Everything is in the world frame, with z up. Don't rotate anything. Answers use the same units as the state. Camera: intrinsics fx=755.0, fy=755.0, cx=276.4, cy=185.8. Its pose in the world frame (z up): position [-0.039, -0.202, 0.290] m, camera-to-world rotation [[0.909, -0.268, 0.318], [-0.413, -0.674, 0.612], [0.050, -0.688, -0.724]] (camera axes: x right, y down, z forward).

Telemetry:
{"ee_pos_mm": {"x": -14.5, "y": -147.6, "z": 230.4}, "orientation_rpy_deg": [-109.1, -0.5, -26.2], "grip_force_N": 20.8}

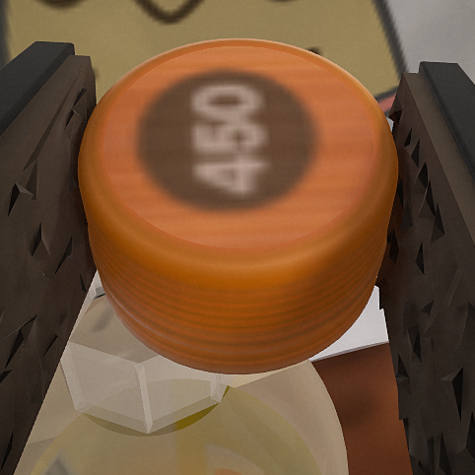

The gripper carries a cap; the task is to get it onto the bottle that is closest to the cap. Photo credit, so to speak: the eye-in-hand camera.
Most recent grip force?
20.8 N
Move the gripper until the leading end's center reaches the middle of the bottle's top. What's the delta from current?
{"x": -10.1, "y": 7.3, "z": -10.4}
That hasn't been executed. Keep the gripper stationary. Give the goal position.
{"x": -14.5, "y": -147.6, "z": 230.4}
